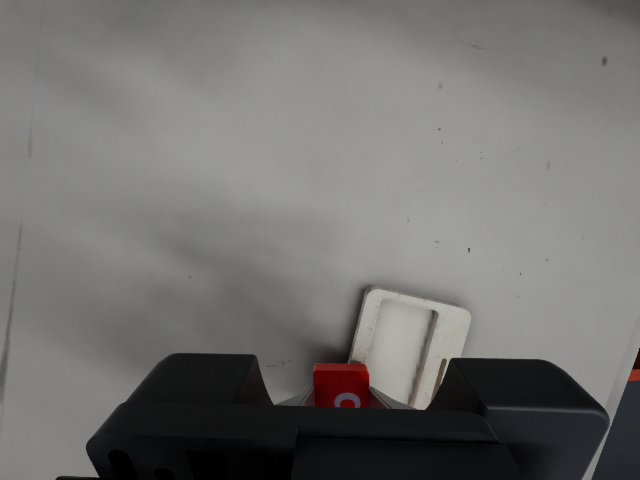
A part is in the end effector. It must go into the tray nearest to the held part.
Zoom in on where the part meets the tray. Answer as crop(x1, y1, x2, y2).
crop(210, 190, 500, 480)
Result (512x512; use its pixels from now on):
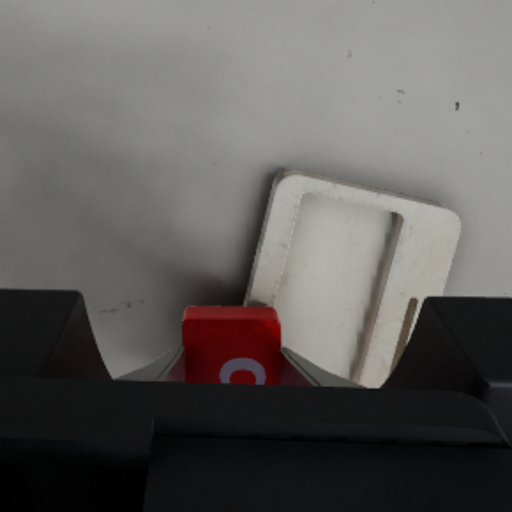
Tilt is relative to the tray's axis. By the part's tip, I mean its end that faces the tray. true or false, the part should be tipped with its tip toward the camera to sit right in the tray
true
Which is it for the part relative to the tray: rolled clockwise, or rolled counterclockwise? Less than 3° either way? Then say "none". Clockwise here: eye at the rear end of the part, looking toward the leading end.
Counterclockwise
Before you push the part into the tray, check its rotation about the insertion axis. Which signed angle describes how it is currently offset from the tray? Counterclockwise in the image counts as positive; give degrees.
+14°
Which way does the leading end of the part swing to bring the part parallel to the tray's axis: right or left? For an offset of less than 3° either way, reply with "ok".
ok
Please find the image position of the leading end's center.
[231, 354]
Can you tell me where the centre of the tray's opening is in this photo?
[315, 346]
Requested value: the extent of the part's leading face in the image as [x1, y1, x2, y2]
[184, 305, 280, 403]
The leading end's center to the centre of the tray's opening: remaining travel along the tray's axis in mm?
3.4 mm
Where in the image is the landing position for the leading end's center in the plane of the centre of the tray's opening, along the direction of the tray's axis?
[231, 347]
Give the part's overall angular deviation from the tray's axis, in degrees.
7°
